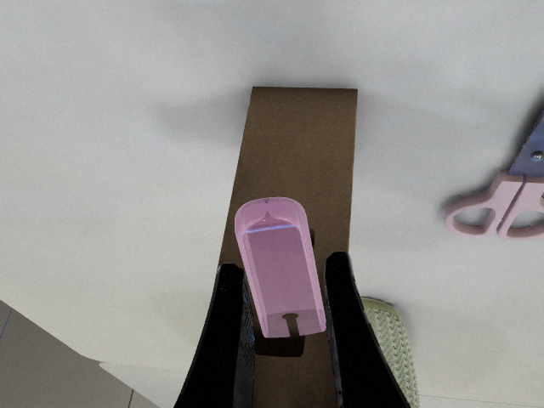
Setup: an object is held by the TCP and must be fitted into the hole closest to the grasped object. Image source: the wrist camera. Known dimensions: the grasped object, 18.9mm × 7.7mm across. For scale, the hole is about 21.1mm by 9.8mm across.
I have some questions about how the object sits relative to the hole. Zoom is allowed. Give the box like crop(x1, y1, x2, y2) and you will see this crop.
crop(220, 188, 440, 408)
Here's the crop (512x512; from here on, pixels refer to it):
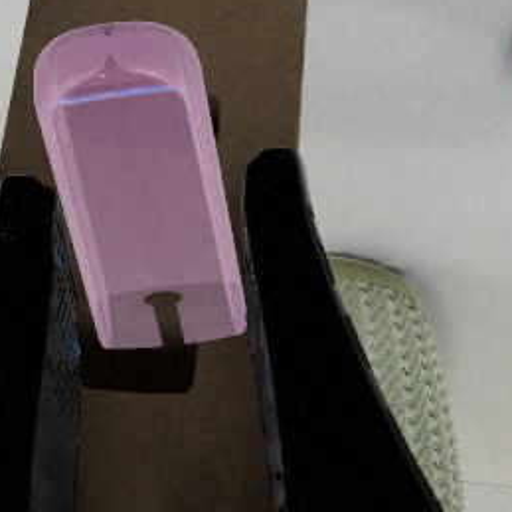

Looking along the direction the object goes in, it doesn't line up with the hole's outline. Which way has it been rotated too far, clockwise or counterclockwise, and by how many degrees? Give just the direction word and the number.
counterclockwise 12

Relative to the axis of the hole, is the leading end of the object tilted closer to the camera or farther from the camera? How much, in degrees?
farther, 1°

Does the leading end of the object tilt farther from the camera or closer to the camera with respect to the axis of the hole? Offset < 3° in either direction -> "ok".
ok

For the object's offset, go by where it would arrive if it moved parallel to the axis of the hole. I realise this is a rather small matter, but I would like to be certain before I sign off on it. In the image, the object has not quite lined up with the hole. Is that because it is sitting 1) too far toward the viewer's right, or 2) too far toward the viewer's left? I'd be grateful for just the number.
1

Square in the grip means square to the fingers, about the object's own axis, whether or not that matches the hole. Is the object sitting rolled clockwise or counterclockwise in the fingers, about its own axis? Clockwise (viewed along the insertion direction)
counterclockwise

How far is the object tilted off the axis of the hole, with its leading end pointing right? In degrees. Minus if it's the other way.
+1

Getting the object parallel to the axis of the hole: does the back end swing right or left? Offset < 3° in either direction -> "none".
none

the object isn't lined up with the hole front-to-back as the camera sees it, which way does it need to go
forward, toward the camera

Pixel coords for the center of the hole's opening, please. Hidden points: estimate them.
[114, 352]

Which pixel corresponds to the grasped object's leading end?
[171, 315]

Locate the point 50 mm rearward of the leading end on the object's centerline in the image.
[133, 145]

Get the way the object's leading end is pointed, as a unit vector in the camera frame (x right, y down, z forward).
[0.10, 0.50, 0.86]

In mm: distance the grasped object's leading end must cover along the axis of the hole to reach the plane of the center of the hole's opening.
2.8 mm

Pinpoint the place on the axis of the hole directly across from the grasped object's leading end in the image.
[111, 345]

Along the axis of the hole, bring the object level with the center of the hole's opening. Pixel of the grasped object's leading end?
[172, 322]

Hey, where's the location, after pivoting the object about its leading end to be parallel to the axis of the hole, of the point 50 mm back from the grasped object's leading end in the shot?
[136, 133]
